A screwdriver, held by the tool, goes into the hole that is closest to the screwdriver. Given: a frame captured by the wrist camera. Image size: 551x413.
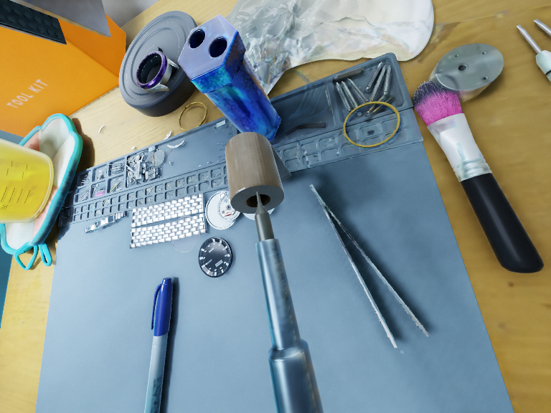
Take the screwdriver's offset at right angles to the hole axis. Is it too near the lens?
Yes
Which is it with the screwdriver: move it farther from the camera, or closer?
Move it farther from the camera, 9.6 mm.
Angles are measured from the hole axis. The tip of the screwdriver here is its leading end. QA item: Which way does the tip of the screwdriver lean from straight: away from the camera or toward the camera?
The tip leans 6° toward the camera.
